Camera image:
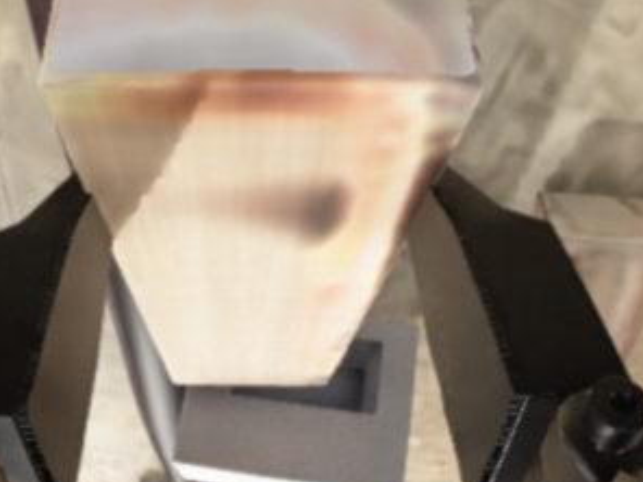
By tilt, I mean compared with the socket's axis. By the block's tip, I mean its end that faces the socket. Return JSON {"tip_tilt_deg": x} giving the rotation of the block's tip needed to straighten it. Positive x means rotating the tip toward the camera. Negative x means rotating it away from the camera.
{"tip_tilt_deg": 2}

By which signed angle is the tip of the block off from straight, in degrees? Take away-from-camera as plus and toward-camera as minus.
+2°

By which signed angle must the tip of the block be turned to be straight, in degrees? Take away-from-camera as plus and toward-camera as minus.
-2°

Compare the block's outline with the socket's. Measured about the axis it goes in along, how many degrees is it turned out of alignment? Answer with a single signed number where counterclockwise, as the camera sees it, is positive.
+9 degrees

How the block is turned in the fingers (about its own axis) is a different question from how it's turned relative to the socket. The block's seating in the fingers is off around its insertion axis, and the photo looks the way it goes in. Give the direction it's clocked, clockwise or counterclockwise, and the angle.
clockwise, 2°

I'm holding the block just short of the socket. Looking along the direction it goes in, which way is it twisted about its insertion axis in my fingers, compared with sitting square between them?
Clockwise

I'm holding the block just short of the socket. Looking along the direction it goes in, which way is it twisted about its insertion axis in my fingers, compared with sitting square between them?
Clockwise

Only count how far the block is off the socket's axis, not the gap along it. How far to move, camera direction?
1 mm toward the camera.

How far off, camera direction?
1 mm too far from the camera.

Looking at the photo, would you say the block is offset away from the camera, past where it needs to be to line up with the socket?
Yes

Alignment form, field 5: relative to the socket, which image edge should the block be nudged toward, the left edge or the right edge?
Right edge

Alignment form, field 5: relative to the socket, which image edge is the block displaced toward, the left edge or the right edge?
Left edge
